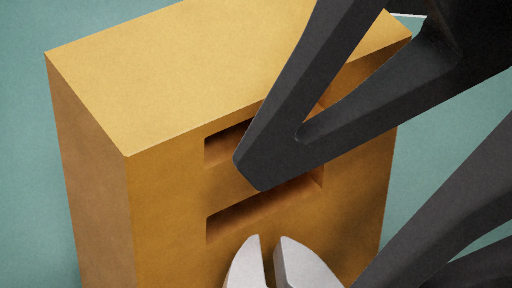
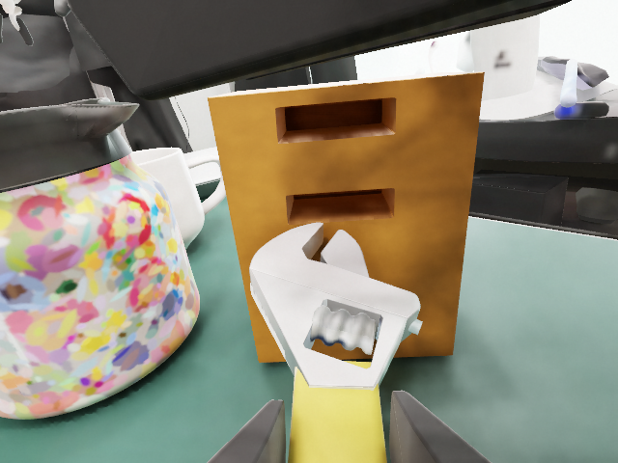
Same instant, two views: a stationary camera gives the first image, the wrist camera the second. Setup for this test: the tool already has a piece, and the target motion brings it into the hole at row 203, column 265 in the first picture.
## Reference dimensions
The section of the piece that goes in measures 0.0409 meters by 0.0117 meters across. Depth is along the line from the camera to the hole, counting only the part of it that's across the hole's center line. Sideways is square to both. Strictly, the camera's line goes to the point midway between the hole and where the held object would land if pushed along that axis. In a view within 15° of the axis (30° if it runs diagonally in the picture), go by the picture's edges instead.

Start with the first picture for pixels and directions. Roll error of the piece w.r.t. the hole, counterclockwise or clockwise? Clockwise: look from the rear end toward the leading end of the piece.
Clockwise
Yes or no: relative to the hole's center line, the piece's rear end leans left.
Yes
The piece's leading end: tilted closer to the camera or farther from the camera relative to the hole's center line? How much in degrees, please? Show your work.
If it were straight, the piece would be seen about 58° from end-on
It's seen about 70° from end-on
Its rear end leans 70 - 58 = 12° farther from the camera, so its leading end points closer to the camera
Final answer: Closer, 12 deg
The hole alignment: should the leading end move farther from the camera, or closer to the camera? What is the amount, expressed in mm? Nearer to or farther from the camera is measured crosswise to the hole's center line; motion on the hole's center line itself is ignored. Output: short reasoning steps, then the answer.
The first picture: leading end at x=245, y=244, hole at x=265, y=203
The second picture: leading end at x=315, y=232, hole at x=339, y=207
Let g be the gap along the axis, d the offset away from the first picture's camera, and s the offset to the right in the first picture
s ≈ -12.3 mm
In the first picture it looks 5.3 mm out along the axis: 0.84 g + 0.55 d + 0.01 s = 5.3
In the second picture it looks 8.3 mm out along the axis: 0.35 g + 0.87 d - 0.34 s = 8.3
Solving: g = 4.6 mm, d = 2.9 mm
Final answer: Closer, 2.9 mm
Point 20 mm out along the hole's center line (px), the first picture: x=304, y=248
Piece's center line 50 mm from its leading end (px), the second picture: x=311, y=346
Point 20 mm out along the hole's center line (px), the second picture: x=342, y=228
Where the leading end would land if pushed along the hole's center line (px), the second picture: x=315, y=227
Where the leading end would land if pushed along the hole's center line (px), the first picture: x=237, y=234
